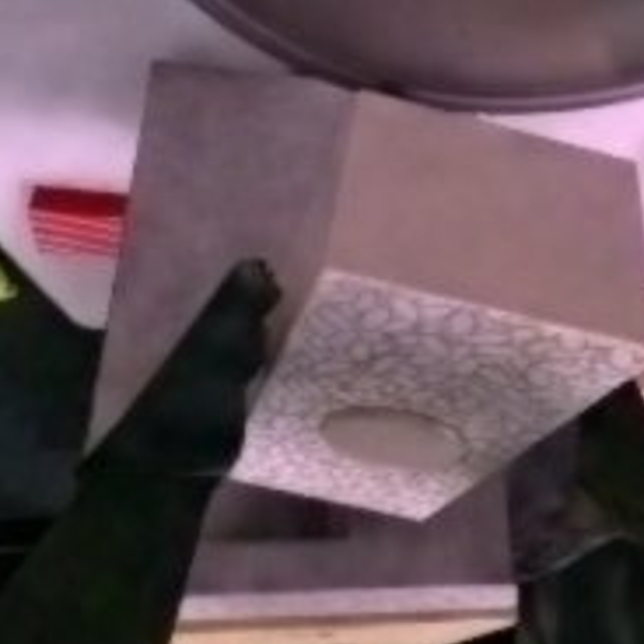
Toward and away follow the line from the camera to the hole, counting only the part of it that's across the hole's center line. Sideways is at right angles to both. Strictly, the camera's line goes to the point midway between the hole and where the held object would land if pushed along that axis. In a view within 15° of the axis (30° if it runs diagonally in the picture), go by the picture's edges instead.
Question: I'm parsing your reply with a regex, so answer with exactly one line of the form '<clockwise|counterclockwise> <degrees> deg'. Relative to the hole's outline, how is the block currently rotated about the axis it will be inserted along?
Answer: clockwise 11 deg
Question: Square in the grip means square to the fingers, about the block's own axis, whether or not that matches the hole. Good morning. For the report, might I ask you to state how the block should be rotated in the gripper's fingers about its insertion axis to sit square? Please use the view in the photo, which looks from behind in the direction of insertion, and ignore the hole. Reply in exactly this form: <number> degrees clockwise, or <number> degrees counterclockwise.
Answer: 3 degrees counterclockwise
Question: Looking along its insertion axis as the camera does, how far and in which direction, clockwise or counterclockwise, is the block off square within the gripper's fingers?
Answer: It's 3° clockwise off square in the fingers.
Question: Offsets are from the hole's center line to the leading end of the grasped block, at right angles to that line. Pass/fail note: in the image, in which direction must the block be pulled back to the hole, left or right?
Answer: Left
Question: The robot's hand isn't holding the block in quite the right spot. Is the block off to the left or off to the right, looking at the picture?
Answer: It's off to the right.
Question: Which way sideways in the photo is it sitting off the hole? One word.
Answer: right
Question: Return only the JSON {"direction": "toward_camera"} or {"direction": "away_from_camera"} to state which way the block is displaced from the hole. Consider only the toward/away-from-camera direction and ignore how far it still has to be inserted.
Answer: {"direction": "away_from_camera"}
